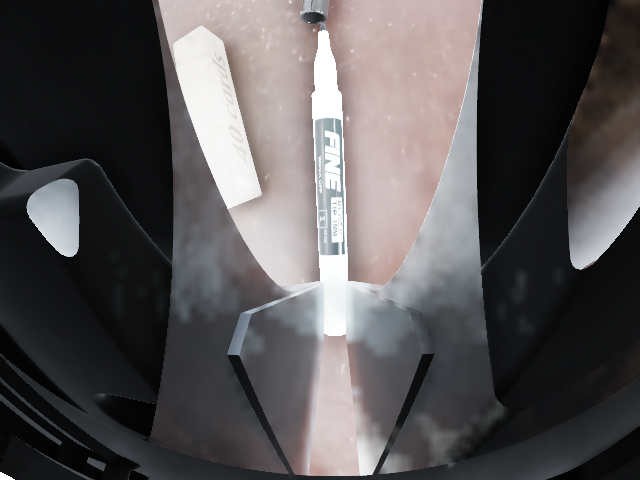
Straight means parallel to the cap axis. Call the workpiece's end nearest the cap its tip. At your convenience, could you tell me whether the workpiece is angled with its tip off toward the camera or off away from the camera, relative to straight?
Away
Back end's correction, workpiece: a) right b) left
b
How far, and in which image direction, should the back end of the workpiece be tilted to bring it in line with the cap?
7° to the left
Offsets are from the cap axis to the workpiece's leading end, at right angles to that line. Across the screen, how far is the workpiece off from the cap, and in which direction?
3.9 mm to the right
